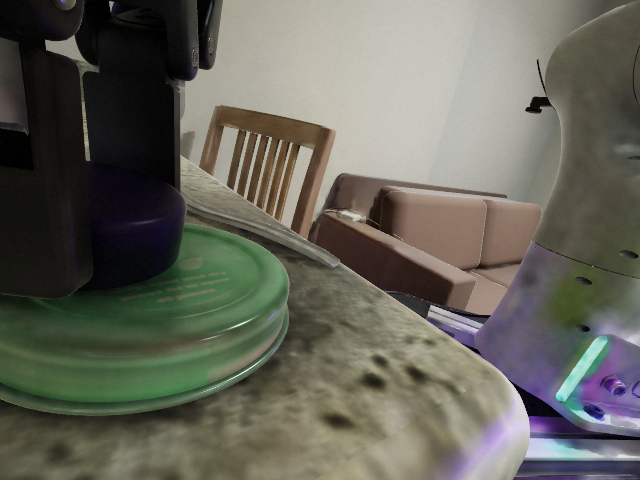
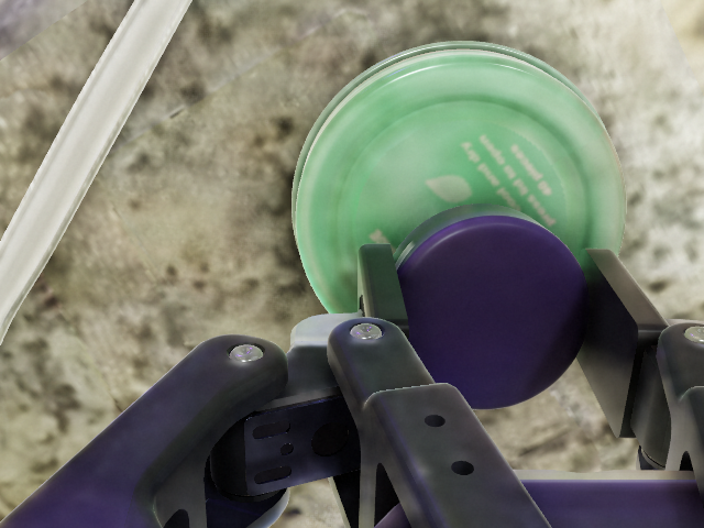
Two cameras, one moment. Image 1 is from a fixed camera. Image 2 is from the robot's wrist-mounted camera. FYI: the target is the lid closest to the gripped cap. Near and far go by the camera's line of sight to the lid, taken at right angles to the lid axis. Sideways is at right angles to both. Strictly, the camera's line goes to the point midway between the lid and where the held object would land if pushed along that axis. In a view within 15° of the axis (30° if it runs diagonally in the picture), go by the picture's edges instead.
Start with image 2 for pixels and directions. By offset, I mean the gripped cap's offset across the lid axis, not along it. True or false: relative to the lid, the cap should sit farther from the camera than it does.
False
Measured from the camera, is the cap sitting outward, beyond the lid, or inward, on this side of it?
Outward
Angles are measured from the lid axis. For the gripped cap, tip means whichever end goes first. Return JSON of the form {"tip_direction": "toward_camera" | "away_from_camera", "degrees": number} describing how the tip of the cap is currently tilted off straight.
{"tip_direction": "away_from_camera", "degrees": 4}
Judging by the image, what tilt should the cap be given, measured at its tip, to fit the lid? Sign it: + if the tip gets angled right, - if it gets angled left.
6°
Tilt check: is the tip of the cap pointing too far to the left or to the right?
left
